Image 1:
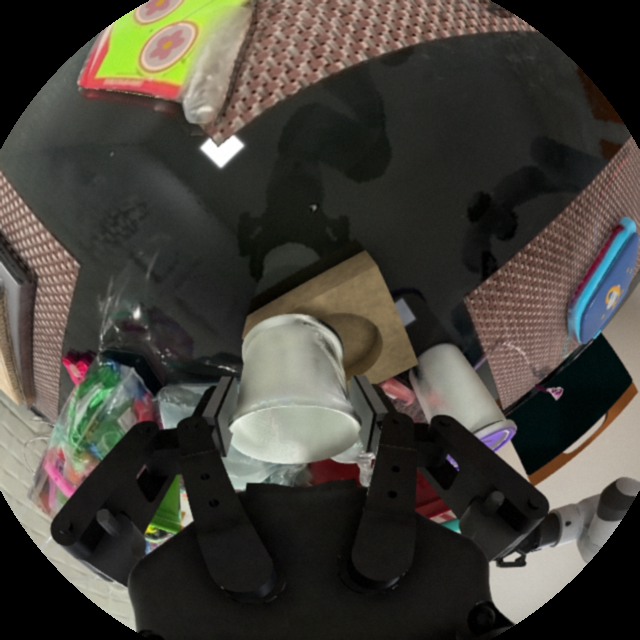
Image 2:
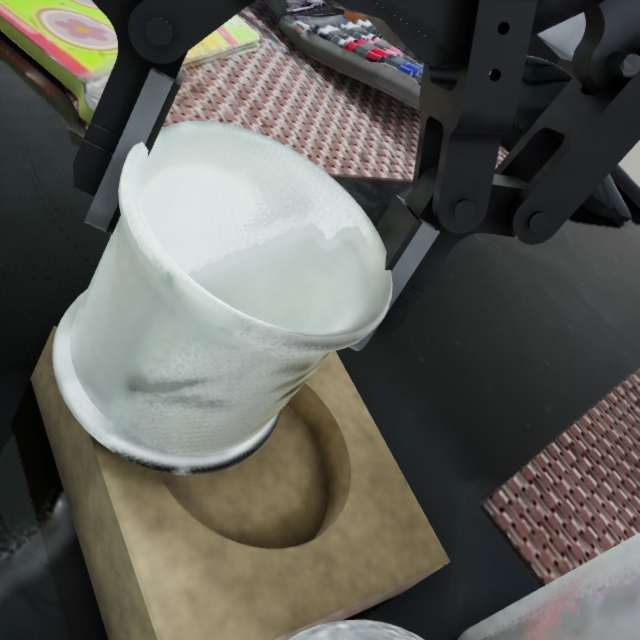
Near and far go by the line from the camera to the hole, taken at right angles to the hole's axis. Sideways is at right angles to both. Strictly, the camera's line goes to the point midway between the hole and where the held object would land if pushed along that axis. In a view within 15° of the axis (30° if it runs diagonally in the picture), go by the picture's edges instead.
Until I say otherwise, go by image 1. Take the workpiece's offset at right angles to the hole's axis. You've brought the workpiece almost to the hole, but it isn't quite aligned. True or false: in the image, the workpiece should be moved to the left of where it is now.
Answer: False
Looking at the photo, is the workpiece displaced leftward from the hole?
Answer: Yes
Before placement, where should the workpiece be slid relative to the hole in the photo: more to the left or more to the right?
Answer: It should be slid more to the right.
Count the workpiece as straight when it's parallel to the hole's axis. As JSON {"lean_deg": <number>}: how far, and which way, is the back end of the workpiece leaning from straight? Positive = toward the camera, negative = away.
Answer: {"lean_deg": -2}
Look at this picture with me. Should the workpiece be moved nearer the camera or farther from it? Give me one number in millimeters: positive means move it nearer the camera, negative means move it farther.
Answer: -11 mm
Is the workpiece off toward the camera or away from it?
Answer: toward
